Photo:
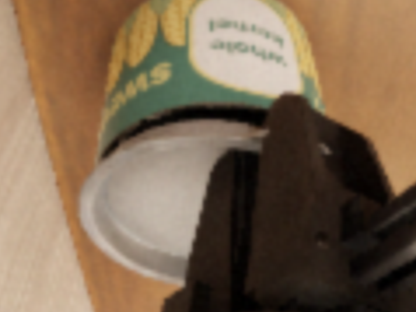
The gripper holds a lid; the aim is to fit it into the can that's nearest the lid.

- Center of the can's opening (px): (216, 193)
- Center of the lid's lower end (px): (215, 198)
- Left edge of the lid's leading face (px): (99, 194)
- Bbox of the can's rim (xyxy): [99, 106, 333, 259]
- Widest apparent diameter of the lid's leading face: 234 px
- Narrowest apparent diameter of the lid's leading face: 138 px
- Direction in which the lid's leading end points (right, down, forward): [0.04, -0.66, 0.75]
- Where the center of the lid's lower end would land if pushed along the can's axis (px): (214, 181)
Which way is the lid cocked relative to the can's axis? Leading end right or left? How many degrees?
Right, 4°
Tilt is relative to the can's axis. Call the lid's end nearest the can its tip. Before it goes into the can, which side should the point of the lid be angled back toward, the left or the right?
It should be angled back toward the left.
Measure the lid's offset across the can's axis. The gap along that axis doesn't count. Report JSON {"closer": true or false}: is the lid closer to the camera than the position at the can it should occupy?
{"closer": true}
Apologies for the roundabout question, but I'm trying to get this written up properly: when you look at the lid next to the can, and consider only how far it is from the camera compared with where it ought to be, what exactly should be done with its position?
Move it farther from the camera
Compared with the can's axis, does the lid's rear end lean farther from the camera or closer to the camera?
Farther
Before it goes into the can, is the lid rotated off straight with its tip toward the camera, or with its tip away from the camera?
It's rotated with its tip toward the camera.
